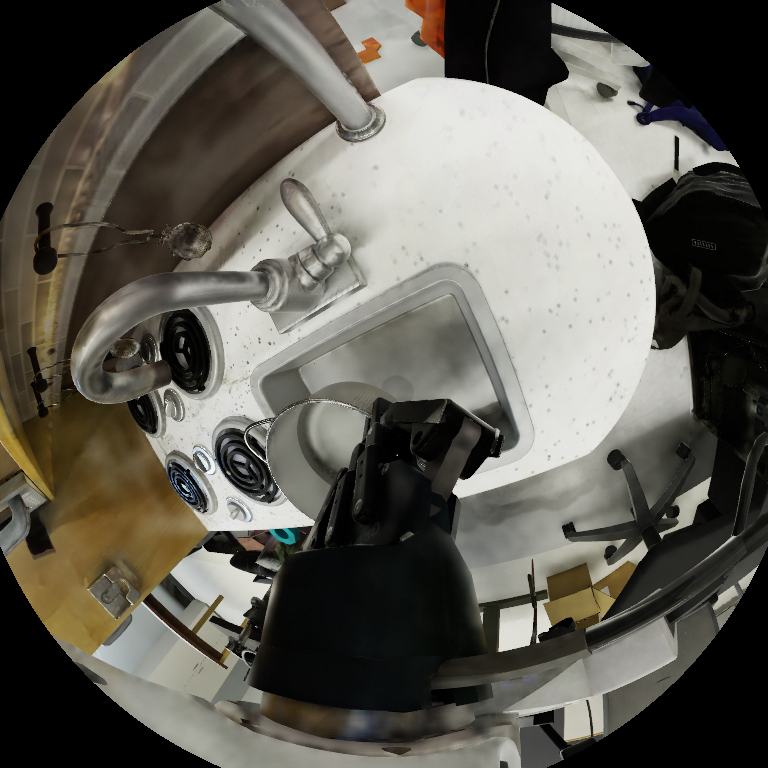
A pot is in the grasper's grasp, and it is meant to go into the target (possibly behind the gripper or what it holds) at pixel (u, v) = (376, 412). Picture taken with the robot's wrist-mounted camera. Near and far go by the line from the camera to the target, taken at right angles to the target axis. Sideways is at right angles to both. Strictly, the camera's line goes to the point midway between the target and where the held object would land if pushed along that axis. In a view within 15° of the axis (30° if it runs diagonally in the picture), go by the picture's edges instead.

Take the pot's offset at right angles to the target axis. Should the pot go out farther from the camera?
No
